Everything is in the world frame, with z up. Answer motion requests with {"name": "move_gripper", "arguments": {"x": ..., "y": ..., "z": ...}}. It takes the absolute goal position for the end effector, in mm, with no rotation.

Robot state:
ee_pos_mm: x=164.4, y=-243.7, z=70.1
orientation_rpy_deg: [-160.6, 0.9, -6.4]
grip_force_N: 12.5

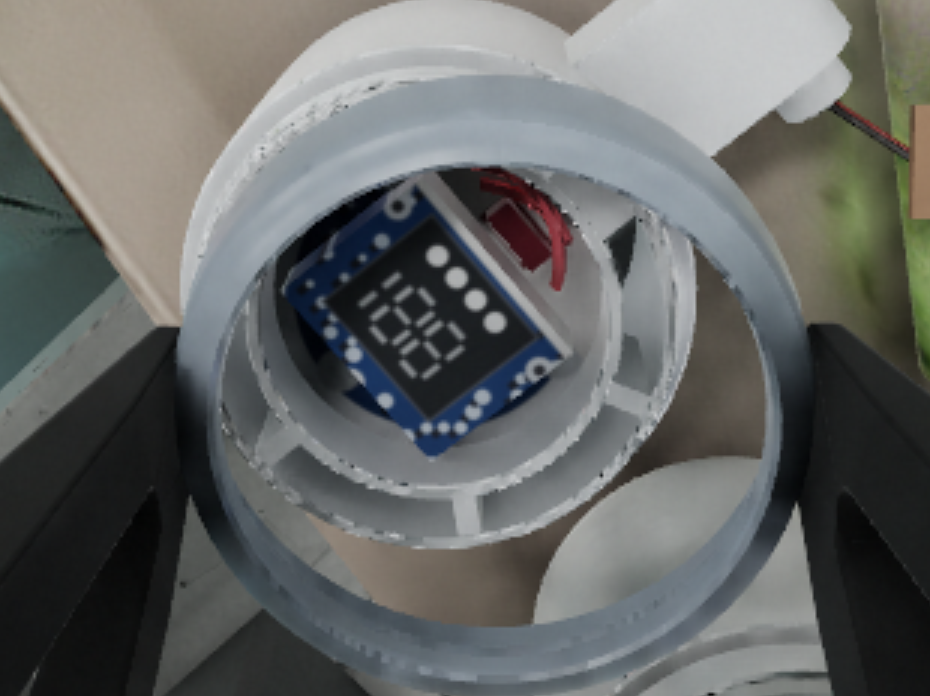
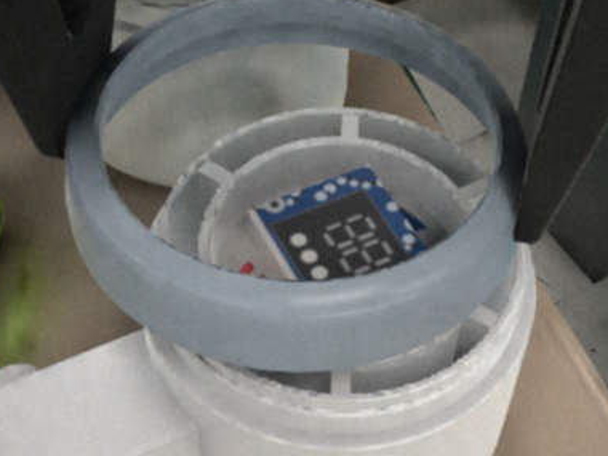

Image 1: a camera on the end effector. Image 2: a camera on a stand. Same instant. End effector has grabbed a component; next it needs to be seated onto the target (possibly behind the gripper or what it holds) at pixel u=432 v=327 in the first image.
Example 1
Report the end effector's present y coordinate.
-243.7 mm
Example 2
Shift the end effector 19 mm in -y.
{"name": "move_gripper", "arguments": {"x": 164.4, "y": -262.7, "z": 70.1}}
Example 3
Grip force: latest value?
12.5 N
